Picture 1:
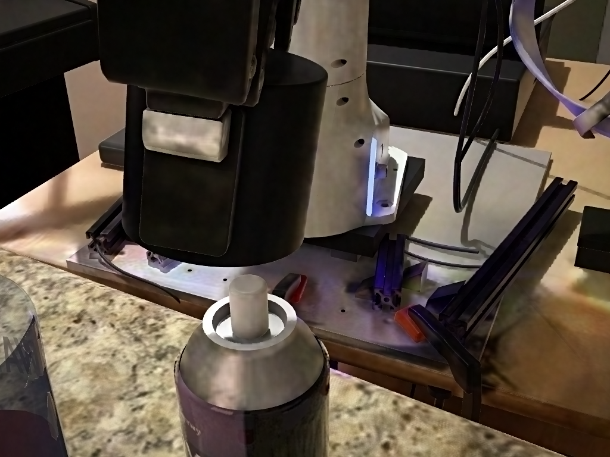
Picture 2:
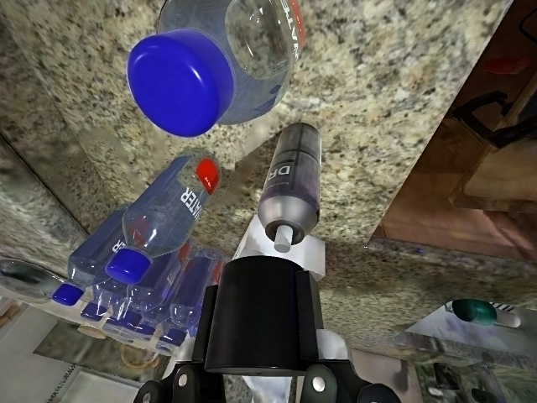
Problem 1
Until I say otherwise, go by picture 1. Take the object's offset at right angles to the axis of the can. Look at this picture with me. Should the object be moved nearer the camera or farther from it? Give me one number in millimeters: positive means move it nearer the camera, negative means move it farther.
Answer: -4 mm
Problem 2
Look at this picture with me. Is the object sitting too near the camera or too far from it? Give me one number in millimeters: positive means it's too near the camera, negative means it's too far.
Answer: +4 mm
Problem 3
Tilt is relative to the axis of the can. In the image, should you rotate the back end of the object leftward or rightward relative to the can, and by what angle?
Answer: Leftward, 9.2°
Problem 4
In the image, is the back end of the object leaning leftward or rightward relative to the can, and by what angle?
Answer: Rightward, 9.2°
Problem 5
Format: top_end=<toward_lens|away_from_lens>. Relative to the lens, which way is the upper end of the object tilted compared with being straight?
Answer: top_end=away_from_lens
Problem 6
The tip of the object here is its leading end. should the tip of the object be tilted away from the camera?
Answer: yes
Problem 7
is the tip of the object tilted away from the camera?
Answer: no
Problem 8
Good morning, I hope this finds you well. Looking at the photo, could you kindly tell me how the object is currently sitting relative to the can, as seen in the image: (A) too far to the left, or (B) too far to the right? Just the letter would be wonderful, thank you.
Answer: A
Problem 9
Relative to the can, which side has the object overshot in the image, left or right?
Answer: Left
